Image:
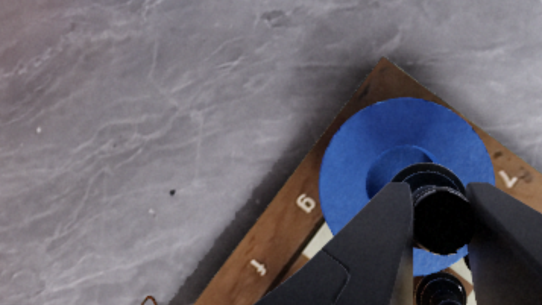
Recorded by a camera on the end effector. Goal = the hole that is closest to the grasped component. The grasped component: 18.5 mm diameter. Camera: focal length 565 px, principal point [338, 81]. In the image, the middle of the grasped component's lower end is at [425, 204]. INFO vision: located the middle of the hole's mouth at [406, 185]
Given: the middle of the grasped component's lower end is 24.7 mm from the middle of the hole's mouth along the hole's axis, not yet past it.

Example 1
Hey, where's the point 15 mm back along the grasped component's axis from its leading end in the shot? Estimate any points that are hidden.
[433, 213]
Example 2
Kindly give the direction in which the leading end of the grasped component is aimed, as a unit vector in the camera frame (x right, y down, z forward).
[0.04, 0.11, 0.99]
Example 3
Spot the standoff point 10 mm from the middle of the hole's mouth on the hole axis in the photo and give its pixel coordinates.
[410, 188]
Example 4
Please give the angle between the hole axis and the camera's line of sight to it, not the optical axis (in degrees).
6
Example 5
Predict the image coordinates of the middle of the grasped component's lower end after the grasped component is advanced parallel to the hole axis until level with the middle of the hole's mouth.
[414, 194]
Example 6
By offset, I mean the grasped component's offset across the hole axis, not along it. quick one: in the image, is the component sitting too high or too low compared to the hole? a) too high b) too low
b
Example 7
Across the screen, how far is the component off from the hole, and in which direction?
2.0 mm to the right
